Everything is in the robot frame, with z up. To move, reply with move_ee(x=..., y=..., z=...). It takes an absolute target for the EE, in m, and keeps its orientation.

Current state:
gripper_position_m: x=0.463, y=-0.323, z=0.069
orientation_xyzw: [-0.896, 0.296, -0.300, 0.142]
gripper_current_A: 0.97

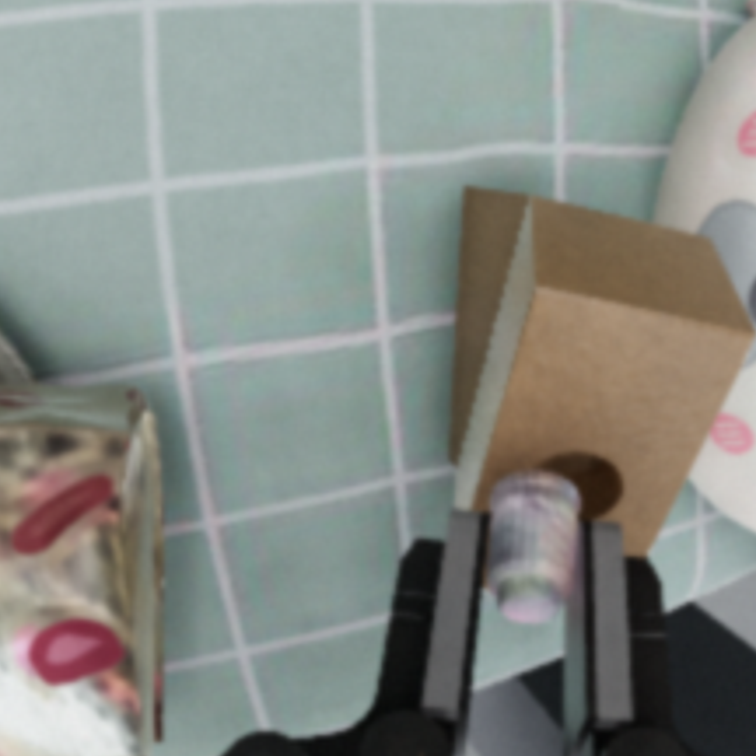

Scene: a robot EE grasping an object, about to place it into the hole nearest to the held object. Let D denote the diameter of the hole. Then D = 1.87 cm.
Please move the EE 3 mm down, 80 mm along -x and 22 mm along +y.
move_ee(x=0.383, y=-0.301, z=0.066)
